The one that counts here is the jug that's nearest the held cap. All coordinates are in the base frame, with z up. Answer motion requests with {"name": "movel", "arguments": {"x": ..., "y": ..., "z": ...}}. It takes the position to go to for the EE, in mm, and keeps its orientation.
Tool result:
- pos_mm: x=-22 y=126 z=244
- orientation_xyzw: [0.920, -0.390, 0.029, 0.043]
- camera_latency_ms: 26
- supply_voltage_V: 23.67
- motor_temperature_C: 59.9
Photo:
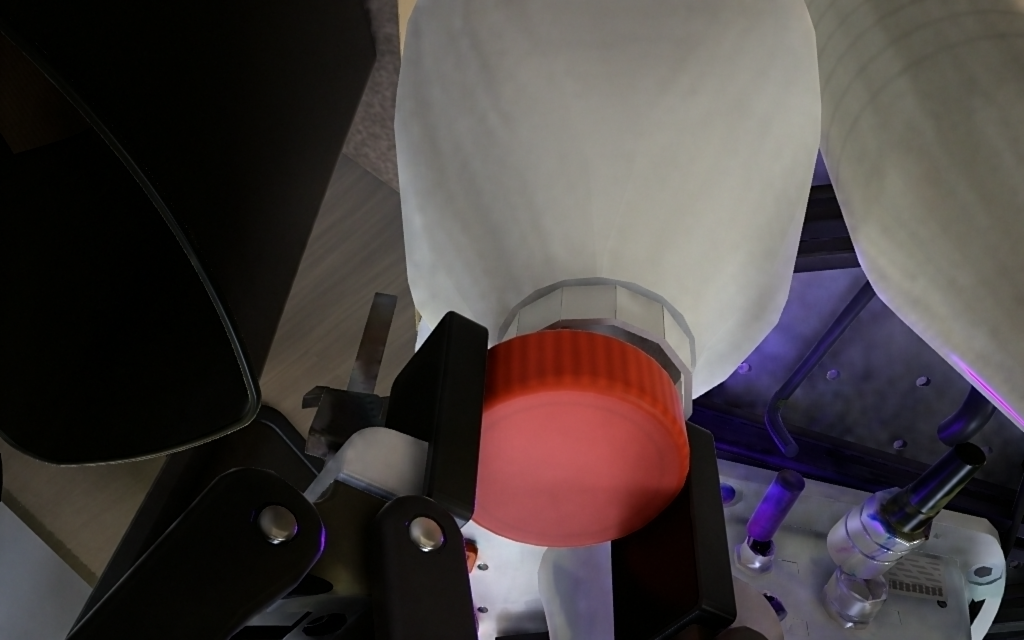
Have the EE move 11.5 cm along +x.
{"name": "movel", "arguments": {"x": 93, "y": 126, "z": 244}}
